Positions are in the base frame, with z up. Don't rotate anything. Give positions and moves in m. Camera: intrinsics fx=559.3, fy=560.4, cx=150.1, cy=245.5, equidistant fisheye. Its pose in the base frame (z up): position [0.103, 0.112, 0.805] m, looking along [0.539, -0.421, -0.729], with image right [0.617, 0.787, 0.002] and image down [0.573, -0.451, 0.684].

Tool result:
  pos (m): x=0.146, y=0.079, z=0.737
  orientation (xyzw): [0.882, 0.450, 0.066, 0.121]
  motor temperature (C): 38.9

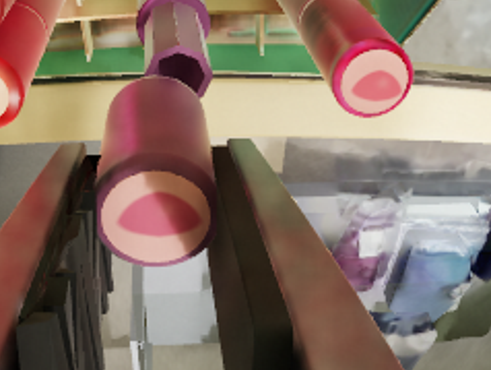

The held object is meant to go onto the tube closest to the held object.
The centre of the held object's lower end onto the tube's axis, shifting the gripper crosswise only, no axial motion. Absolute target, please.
x=0.146, y=0.084, z=0.737
